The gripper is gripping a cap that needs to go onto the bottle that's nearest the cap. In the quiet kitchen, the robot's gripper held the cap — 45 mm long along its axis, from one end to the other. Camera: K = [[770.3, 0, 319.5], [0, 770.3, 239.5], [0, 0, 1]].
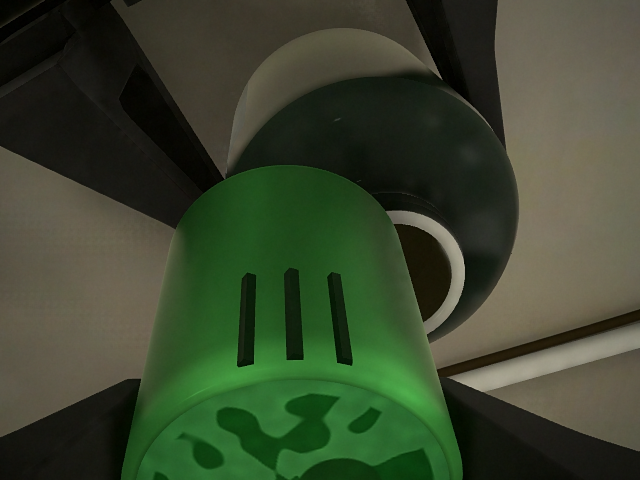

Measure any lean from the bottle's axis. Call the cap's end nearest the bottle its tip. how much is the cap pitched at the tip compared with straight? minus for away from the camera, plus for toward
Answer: +8°
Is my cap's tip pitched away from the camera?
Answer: No.
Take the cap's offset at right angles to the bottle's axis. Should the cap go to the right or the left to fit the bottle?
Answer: It should go to the right.
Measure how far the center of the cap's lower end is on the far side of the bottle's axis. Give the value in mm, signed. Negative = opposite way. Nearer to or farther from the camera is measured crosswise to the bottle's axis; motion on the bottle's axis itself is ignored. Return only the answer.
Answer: -9.9
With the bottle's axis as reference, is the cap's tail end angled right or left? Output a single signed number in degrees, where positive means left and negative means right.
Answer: 2
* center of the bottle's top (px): [393, 282]
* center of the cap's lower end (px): [286, 269]
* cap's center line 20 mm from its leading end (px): [288, 350]
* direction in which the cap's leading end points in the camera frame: [-0.06, -0.51, 0.86]
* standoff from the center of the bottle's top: 7.3 mm
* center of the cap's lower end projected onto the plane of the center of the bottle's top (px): [284, 251]
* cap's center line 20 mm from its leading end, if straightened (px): [290, 331]
